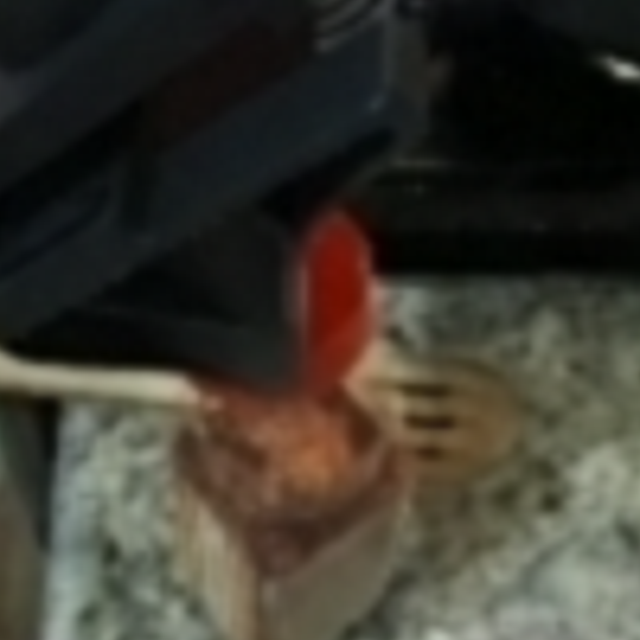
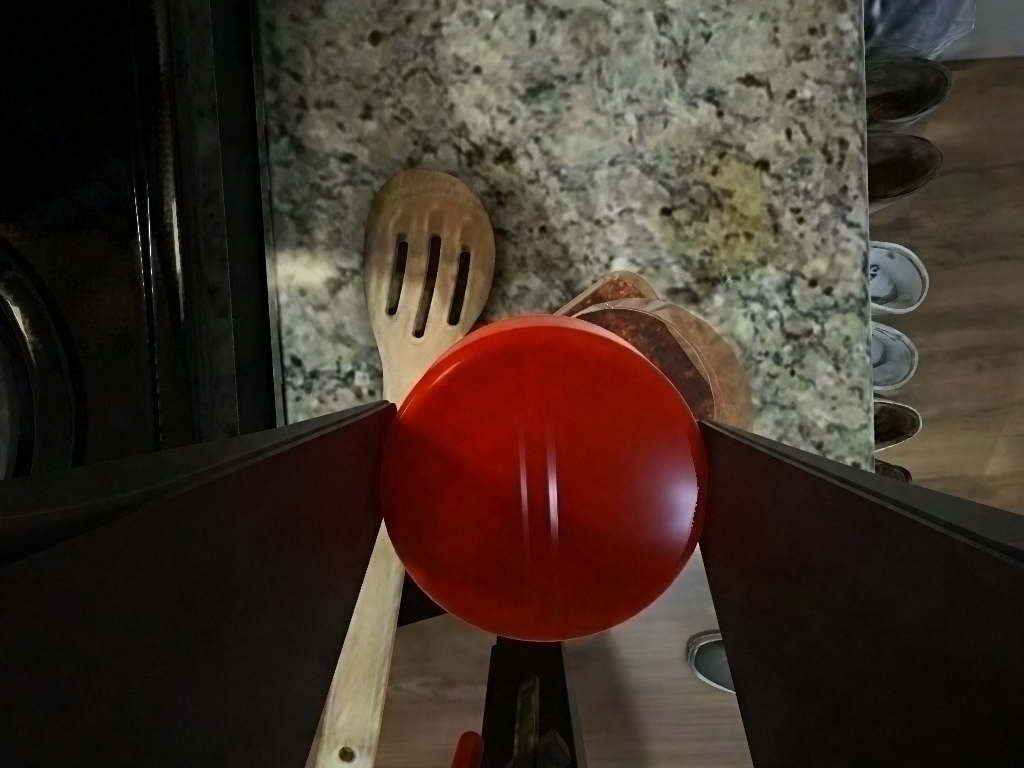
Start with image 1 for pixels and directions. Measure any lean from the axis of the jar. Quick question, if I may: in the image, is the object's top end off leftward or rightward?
It is off 8° leftward.
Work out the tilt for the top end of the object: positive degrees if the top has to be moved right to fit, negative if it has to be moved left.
+8°
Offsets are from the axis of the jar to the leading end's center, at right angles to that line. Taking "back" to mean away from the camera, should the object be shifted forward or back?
forward
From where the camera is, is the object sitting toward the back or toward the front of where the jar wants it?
back
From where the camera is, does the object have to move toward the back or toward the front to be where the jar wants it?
front
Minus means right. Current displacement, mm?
7.5 mm
